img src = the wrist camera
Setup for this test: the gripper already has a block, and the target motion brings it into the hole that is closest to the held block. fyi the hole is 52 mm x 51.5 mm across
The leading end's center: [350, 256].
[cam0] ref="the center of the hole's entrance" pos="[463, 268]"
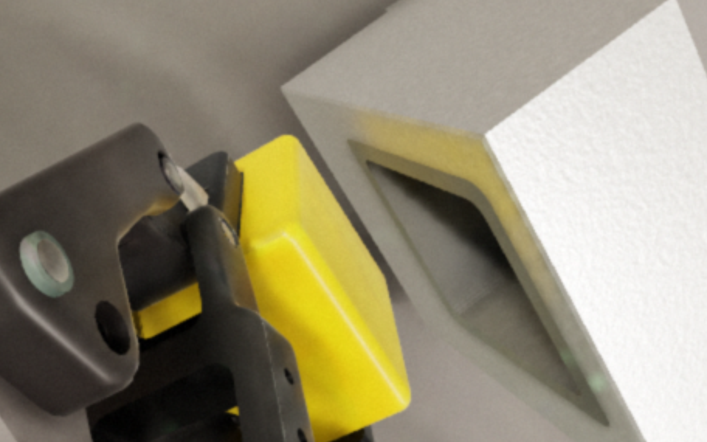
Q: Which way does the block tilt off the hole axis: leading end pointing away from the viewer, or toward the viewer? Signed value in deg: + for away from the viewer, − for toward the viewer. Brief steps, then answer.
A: If it were straight, the block would be seen about 81° from end-on
It's seen about 100° from end-on
Its tail end leans 100 - 81 = 19° away from the viewer, so its leading end points toward the viewer
Answer: -19

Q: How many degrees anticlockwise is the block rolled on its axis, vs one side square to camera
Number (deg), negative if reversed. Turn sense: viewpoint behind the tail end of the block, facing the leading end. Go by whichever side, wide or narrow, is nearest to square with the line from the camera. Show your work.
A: Across its leading end, its midline runs from [294, 169] to [400, 335]
Square to the camera, that would run from [300, 159] to [401, 357]
So it's rolled about 29° clockwise
Answer: -29
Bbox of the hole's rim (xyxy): [362, 157, 586, 401]
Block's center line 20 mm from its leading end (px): [272, 295]
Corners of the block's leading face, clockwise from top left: [293, 128], [387, 278], [417, 407], [295, 223]
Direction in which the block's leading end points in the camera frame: [0.85, -0.46, -0.26]
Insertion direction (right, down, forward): [0.81, -0.58, 0.10]
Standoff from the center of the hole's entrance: 19.6 mm
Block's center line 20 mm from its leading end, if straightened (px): [277, 310]
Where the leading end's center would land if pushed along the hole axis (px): [419, 205]
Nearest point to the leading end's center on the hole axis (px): [394, 319]
